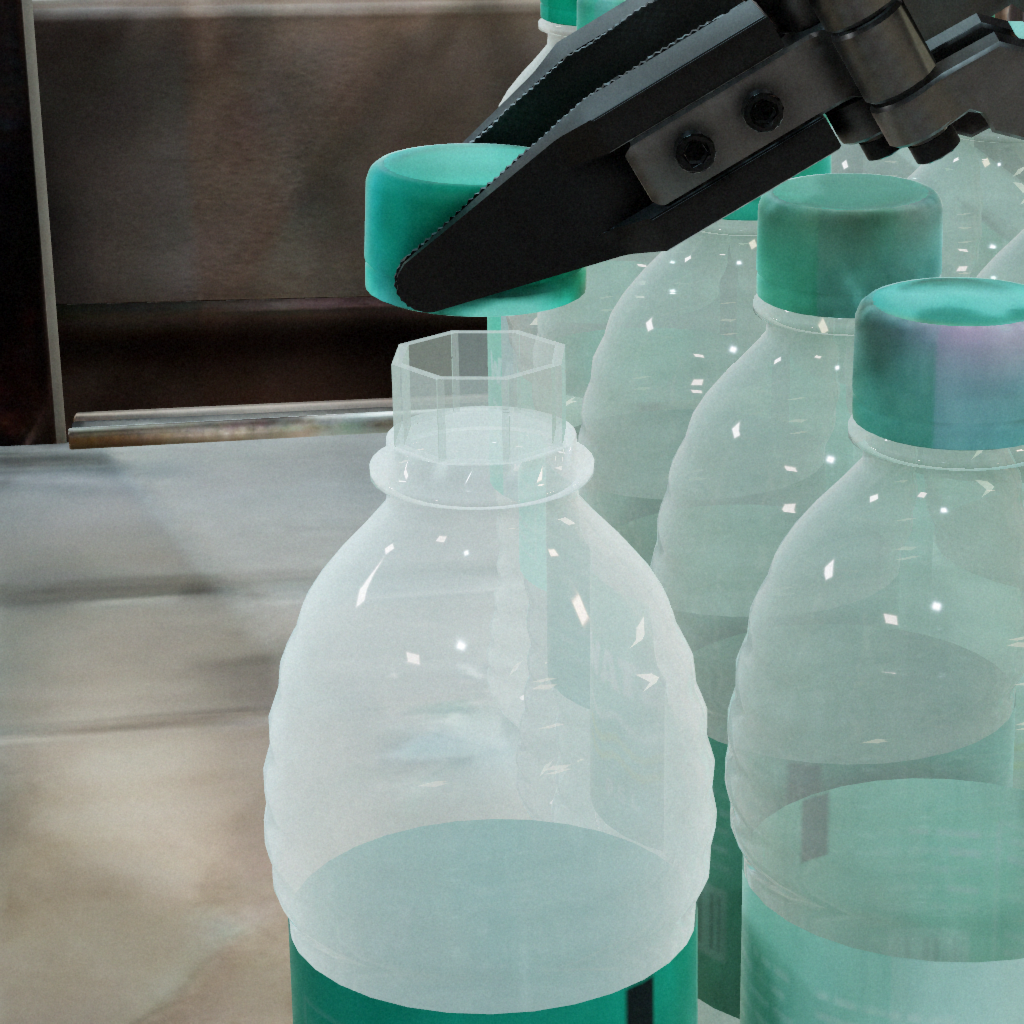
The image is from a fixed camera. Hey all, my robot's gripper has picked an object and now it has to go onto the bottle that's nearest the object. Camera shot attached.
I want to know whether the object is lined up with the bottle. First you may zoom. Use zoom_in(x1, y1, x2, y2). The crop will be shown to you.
zoom_in(290, 100, 680, 490)
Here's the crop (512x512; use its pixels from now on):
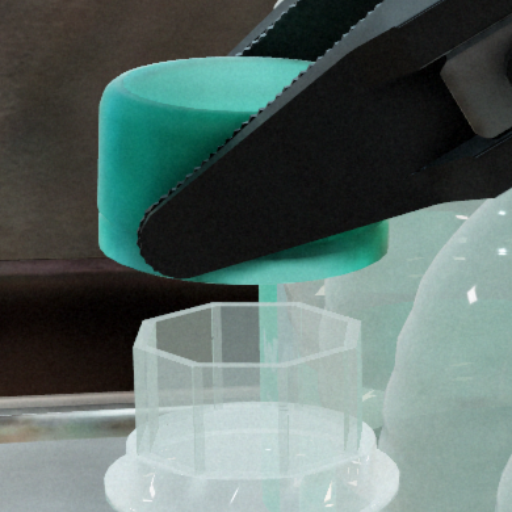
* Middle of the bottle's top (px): (248, 333)
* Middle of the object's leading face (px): (243, 247)
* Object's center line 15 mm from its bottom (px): (245, 108)
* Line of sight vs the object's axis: 75°
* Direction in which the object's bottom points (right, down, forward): [-0.02, 0.94, 0.34]
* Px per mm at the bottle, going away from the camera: 2.7
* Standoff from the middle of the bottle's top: 9.3 mm
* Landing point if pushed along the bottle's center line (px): (245, 331)
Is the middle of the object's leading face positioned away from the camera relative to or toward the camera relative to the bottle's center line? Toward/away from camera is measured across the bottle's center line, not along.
Away
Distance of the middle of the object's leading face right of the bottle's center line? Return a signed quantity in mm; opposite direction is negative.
-0.3
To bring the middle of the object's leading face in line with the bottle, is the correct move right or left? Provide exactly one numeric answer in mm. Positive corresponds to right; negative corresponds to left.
0.3
